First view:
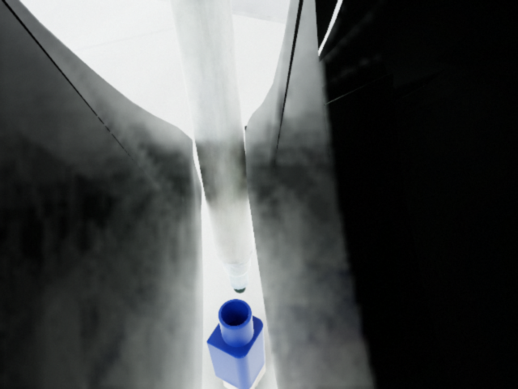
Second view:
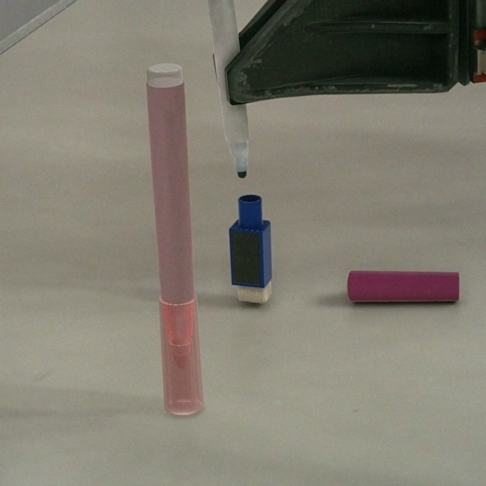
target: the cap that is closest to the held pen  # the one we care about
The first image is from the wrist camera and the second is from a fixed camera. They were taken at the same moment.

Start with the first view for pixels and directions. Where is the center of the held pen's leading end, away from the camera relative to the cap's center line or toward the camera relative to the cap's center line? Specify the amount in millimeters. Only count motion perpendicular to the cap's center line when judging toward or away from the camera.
1.8 mm away
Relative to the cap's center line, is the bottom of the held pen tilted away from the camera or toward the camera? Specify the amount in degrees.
5 degrees toward
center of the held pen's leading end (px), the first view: (240, 290)
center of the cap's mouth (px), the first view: (234, 313)
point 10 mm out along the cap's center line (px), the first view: (231, 292)
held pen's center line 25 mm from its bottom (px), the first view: (230, 221)
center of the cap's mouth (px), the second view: (249, 198)
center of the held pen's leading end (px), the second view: (242, 178)
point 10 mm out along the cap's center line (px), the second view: (248, 173)
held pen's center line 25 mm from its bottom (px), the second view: (234, 115)
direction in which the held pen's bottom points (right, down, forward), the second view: [0.12, 0.91, 0.41]
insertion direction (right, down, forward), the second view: [0.04, 0.92, 0.38]
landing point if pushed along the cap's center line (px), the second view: (243, 197)
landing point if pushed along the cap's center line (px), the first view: (242, 306)
